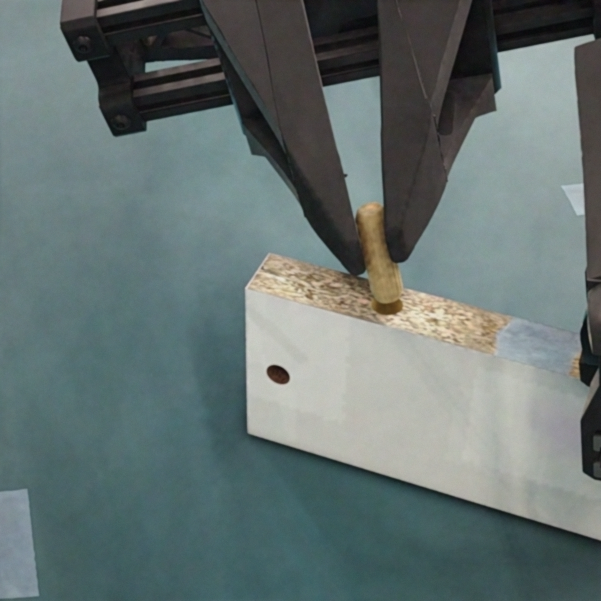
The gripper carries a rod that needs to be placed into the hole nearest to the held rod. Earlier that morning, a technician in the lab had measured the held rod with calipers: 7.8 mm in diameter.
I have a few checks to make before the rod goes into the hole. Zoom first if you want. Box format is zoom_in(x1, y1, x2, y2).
zoom_in(290, 200, 500, 410)
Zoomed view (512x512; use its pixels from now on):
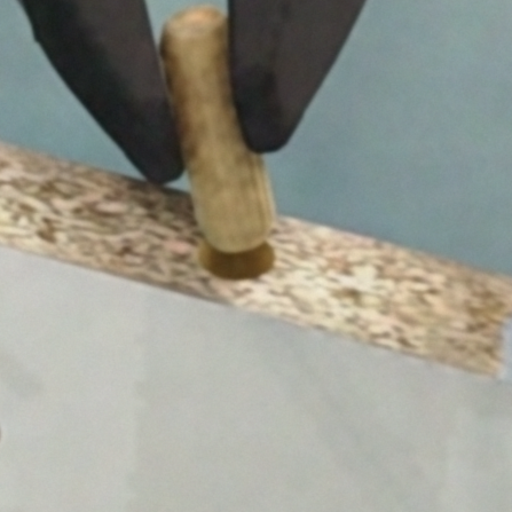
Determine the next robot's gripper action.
Tilt the rod's rear end 15° right and 9° toward the camera, pivoting on its lower end. Shift the rod 1.8 mm away from the camera. Then push it straight in.
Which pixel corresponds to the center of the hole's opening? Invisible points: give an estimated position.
(236,256)
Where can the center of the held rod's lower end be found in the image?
(240,236)
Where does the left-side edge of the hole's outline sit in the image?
(196,252)
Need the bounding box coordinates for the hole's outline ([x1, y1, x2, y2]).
[196, 230, 276, 282]
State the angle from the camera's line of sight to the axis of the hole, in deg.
49°
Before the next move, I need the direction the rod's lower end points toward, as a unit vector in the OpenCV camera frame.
[0.22, 0.84, 0.50]
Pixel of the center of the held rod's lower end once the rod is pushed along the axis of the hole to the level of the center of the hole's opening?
(237,268)
